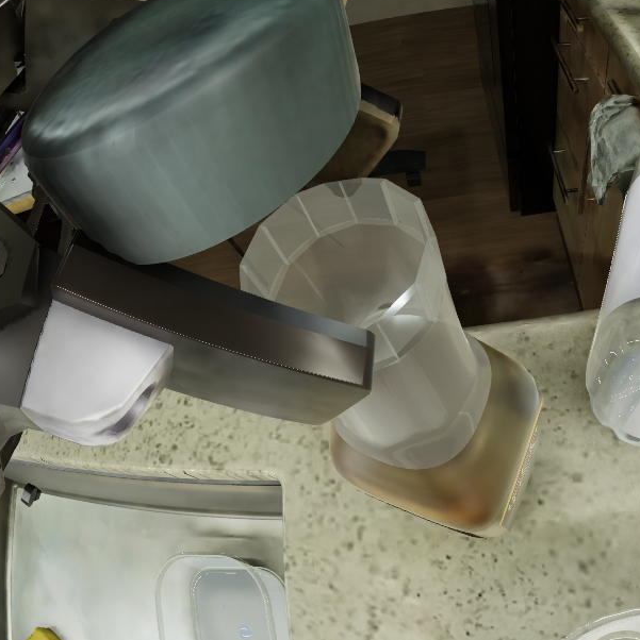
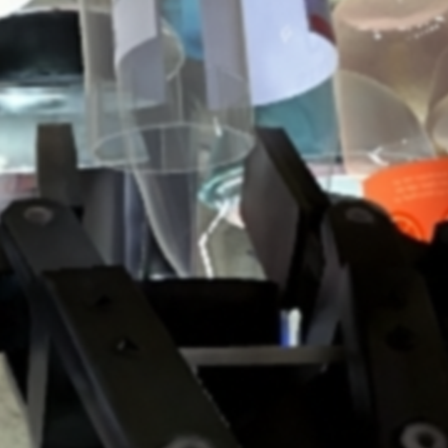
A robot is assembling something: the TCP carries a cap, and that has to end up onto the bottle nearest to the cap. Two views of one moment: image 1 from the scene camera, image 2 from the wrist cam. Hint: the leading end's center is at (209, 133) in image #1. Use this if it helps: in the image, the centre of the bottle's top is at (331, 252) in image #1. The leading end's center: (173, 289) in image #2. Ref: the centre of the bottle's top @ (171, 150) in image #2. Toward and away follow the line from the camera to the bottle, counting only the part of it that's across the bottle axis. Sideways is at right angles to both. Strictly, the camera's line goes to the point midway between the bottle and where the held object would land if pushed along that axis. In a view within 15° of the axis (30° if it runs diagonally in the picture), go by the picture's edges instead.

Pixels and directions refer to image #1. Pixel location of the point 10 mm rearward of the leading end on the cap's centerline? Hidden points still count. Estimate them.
(177, 69)
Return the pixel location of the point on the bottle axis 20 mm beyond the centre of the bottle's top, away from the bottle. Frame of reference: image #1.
(286, 164)
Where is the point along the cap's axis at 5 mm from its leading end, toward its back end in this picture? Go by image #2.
(173, 315)
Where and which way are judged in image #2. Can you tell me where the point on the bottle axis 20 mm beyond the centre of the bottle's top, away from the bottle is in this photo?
(176, 247)
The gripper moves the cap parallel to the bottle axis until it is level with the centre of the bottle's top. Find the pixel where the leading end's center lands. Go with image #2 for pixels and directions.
(167, 140)
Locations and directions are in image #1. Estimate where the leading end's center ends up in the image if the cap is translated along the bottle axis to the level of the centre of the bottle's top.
(290, 266)
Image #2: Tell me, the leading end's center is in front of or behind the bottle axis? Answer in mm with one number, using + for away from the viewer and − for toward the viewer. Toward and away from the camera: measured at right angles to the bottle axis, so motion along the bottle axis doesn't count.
-7.4
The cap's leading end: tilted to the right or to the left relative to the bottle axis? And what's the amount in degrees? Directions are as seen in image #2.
1.1° right
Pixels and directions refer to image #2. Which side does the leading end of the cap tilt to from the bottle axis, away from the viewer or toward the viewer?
Toward
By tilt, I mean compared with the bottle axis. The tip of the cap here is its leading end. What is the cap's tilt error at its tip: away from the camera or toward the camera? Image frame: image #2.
The tip is off by 1.6° toward the camera.
